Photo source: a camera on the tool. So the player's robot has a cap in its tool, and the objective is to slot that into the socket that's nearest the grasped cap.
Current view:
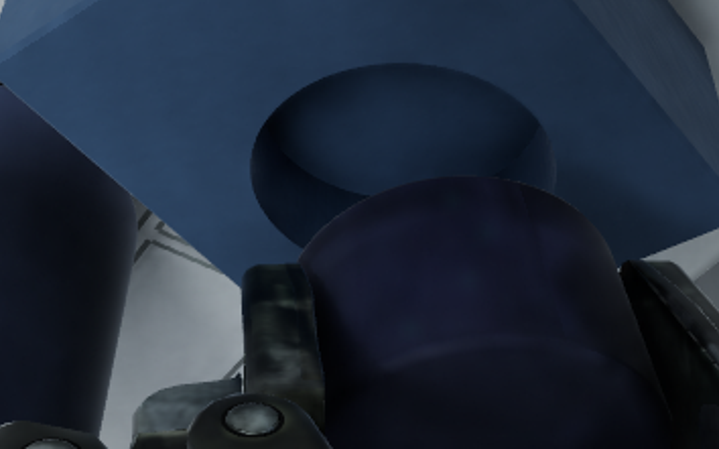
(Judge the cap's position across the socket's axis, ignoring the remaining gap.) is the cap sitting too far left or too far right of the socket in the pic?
too far right

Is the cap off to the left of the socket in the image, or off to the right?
It's off to the right.

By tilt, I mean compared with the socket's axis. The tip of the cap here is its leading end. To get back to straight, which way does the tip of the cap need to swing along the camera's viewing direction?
Toward the camera

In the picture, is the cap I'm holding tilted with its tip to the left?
Yes

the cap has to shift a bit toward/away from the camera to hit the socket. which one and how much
away, 0.9 mm

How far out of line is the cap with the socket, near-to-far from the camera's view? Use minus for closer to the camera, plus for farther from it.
-0.9 mm

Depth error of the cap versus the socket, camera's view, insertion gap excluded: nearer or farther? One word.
nearer
